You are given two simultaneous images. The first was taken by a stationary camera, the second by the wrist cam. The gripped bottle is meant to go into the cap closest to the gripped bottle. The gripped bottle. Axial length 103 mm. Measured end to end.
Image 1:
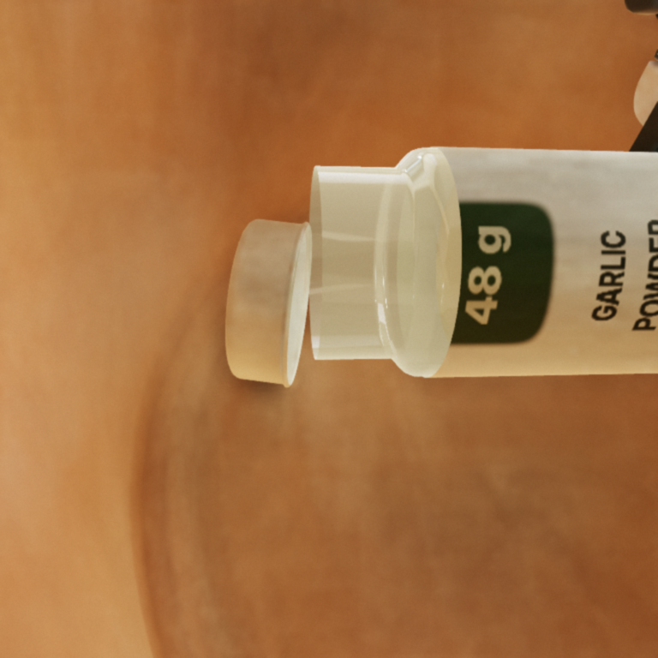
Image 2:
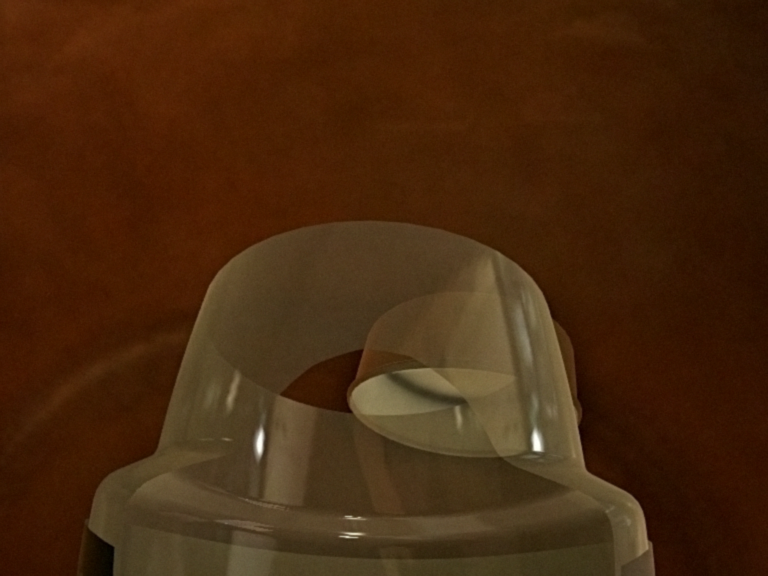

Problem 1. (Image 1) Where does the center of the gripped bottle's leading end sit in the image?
(314, 265)

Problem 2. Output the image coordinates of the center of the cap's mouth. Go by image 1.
(299, 305)

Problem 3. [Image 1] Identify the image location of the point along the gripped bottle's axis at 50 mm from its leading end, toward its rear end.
(564, 265)

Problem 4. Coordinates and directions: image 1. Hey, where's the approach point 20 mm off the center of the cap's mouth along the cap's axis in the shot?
(380, 315)

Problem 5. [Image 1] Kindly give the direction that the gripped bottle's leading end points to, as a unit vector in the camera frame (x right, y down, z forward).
[-1.00, 0.01, -0.10]

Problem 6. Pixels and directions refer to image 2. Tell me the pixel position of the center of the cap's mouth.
(462, 423)

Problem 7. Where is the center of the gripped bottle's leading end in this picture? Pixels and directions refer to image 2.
(374, 356)

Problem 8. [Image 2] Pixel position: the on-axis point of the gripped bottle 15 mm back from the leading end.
(369, 503)

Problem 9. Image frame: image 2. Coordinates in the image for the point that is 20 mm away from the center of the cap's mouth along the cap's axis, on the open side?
(444, 538)

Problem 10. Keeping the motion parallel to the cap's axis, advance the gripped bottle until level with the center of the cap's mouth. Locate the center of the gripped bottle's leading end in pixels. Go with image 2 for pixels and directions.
(384, 319)

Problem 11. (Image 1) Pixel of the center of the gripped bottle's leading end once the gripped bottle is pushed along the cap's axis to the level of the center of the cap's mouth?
(289, 262)

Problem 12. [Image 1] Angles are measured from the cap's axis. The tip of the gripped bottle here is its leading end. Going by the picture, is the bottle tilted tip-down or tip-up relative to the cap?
tip-down

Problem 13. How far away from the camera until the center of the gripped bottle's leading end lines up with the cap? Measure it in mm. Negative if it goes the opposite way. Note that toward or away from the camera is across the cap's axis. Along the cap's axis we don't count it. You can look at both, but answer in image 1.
28.5

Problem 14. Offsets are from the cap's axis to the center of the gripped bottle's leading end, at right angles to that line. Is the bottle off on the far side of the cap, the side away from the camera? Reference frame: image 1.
No

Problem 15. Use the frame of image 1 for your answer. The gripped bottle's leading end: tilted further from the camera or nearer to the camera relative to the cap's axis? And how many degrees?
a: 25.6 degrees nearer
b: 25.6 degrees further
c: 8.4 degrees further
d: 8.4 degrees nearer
d

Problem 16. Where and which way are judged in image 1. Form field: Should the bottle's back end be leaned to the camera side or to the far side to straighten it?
The back end should be leaned 8.4° to the camera side.

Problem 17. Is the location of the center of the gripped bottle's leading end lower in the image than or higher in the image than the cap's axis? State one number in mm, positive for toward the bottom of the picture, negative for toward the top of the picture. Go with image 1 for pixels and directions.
-9.0
